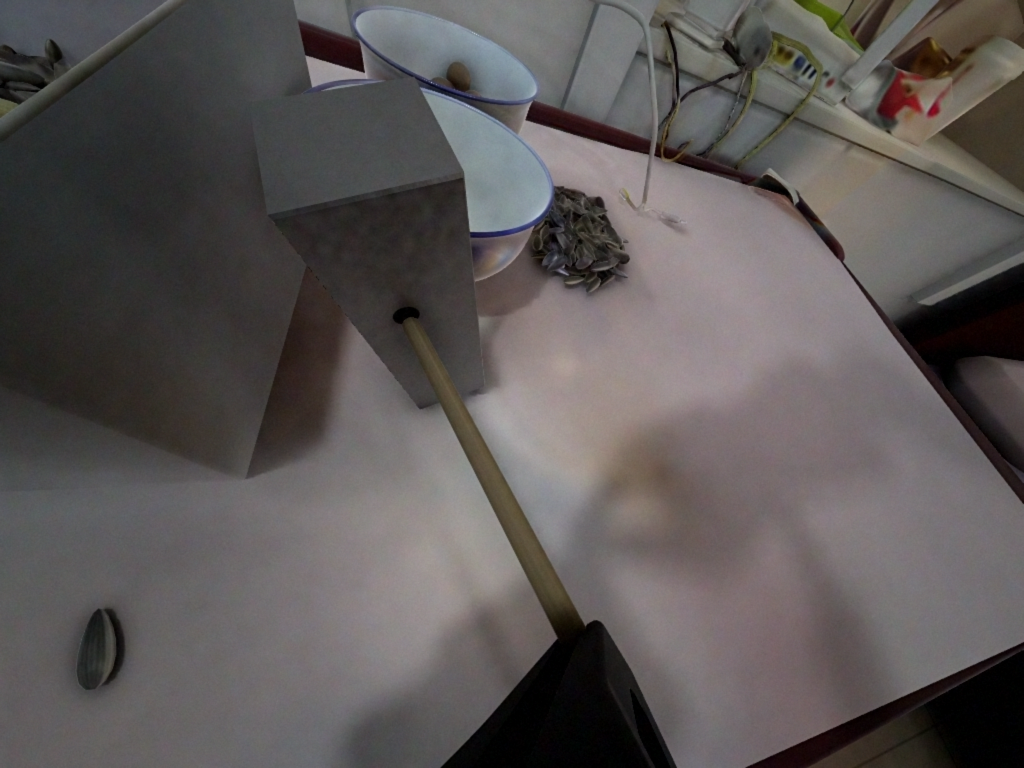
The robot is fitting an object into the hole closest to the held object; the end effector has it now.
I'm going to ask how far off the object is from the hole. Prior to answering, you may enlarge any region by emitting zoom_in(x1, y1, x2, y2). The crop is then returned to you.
zoom_in(360, 300, 480, 420)
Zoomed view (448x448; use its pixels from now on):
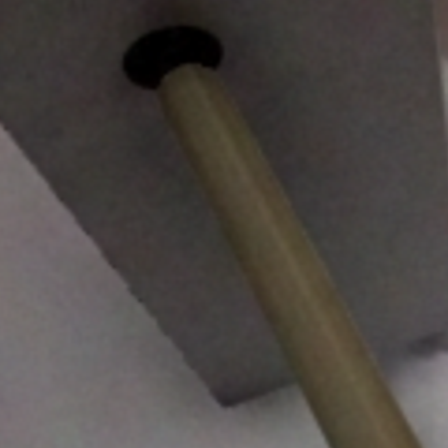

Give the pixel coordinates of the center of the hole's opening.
(173, 59)

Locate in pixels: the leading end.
(182, 78)

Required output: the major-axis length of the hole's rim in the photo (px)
92

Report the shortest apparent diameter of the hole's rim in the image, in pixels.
56

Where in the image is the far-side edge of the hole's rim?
(182, 84)

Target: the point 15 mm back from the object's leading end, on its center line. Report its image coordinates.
(257, 222)

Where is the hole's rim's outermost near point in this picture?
(163, 31)

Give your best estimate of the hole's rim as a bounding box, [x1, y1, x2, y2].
[127, 29, 217, 87]

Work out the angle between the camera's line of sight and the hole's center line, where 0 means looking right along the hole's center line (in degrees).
52.4

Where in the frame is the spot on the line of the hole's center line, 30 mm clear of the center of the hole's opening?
(278, 371)

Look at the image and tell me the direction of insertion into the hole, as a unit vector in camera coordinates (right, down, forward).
[-0.38, -0.86, 0.33]

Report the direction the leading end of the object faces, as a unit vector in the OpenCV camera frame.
[-0.49, -0.83, 0.26]

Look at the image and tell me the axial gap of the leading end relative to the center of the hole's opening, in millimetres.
1.6

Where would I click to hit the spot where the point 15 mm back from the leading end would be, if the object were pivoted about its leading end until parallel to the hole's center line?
(232, 226)

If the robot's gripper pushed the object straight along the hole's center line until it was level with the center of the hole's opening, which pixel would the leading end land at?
(177, 63)

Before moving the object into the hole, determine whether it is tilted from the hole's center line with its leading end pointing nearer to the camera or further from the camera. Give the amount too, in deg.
2.7° nearer

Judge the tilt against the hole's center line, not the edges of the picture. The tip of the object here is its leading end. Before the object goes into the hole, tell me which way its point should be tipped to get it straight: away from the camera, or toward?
Away

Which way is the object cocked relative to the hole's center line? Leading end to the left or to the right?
left

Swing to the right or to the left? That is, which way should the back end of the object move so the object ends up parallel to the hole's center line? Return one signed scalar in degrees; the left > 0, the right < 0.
7.6

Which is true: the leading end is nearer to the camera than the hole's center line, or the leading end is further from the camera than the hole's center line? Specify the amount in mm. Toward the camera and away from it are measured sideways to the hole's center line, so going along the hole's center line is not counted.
0.6 mm further
